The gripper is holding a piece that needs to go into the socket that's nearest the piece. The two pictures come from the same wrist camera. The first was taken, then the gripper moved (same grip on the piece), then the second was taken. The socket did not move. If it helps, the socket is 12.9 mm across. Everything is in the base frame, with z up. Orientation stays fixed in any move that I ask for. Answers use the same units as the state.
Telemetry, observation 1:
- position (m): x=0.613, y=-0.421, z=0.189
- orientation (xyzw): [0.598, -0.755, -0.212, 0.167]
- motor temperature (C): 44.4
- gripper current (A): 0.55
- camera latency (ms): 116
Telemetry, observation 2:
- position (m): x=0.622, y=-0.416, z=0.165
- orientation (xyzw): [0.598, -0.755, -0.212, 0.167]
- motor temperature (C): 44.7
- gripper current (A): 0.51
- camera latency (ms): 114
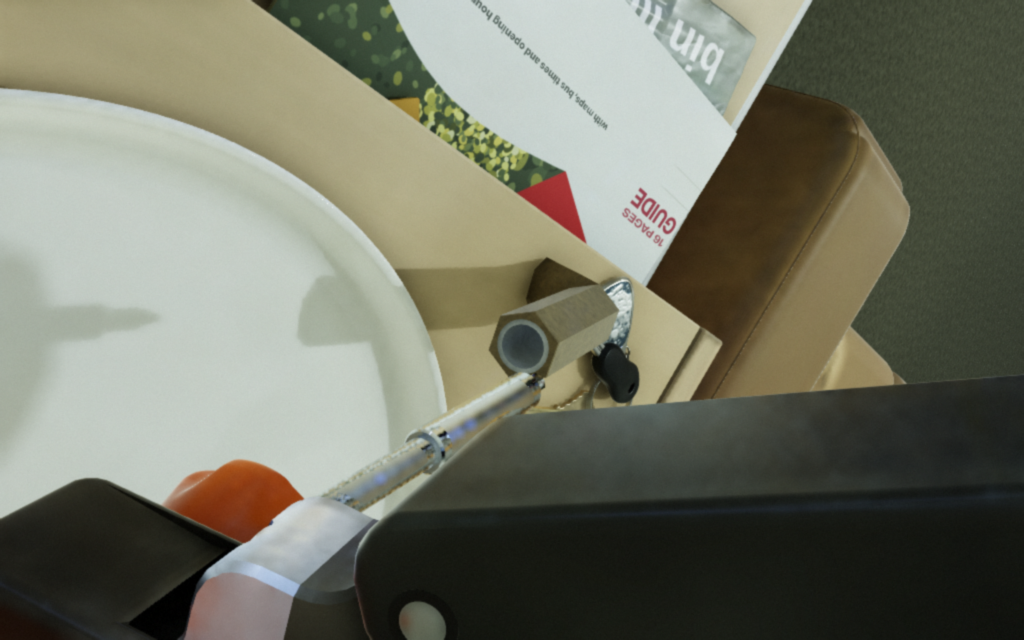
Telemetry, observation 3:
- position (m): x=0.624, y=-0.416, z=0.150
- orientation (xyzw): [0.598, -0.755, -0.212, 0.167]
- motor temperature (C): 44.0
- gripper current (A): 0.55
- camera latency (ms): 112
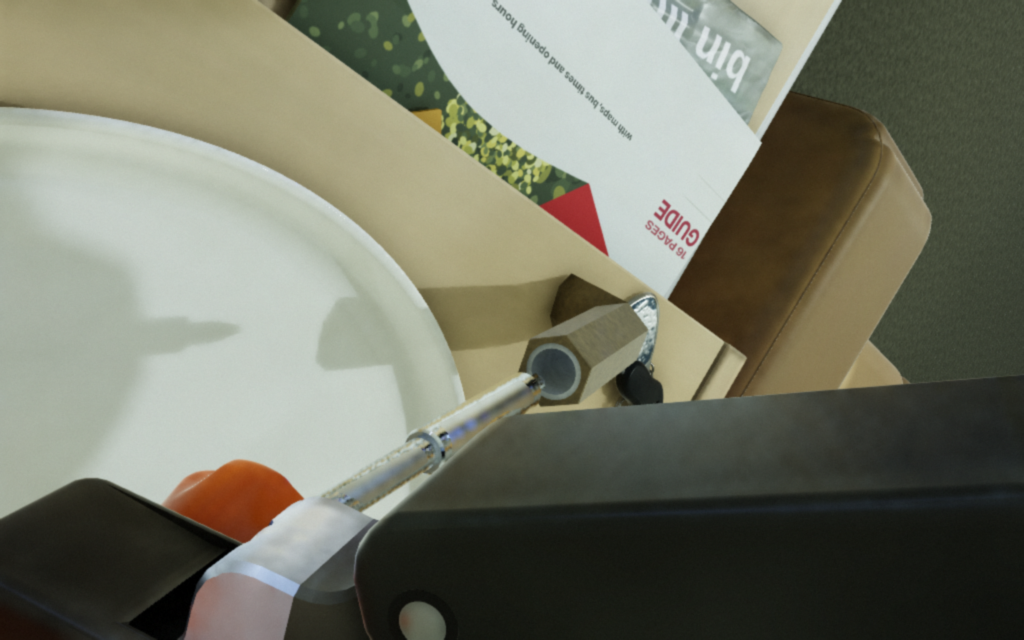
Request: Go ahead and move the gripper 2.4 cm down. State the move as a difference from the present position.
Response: x=0.000, y=0.000, z=-0.024
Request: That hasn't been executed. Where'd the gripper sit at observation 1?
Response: x=0.613, y=-0.421, z=0.189
